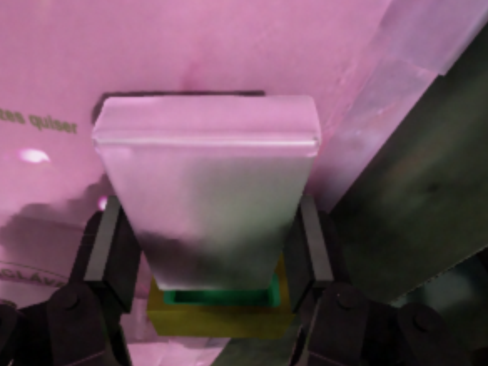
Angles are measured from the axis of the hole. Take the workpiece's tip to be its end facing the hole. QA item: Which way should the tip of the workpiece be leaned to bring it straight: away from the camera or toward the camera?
The tip should be leaned 3.9° toward the camera.

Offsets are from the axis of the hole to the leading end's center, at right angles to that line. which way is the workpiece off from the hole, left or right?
left

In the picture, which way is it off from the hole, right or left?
left

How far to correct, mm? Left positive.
-4.6 mm
